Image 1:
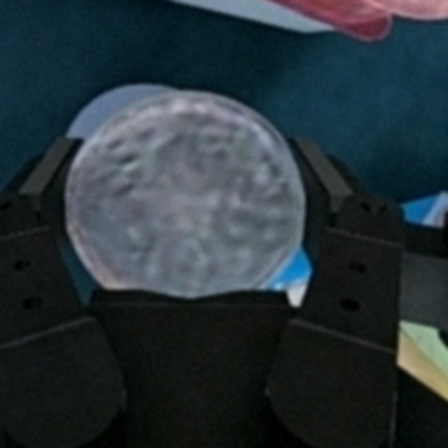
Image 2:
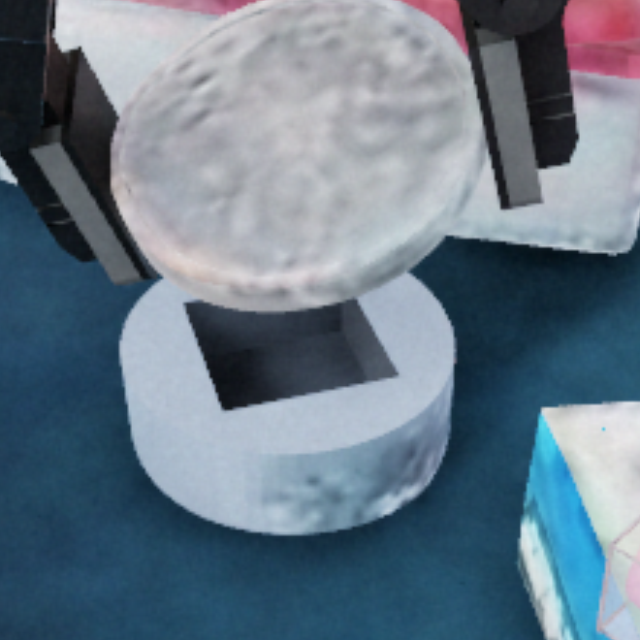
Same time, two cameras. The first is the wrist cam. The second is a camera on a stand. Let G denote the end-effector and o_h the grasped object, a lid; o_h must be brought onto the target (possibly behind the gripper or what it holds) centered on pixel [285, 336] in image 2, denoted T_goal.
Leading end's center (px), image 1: (184, 199)
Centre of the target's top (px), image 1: (148, 174)
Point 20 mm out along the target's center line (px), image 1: (160, 188)
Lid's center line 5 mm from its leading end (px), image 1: (184, 211)
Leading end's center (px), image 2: (296, 153)
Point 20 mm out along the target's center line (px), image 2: (283, 244)
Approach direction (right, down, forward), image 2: [0.07, 0.84, 0.53]
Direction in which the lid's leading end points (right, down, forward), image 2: [0.31, 0.58, 0.75]
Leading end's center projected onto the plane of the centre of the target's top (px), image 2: (301, 334)
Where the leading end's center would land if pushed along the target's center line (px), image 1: (156, 172)
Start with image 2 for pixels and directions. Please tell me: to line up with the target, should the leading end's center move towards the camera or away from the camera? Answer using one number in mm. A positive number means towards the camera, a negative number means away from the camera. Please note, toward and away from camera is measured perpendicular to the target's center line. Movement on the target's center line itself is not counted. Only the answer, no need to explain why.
1
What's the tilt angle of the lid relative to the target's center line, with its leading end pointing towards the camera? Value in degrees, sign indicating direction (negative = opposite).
-20
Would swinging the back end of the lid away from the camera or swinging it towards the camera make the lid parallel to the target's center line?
Away
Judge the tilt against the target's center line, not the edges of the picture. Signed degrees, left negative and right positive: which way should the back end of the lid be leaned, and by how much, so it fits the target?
+14°
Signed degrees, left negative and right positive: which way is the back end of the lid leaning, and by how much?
-14°
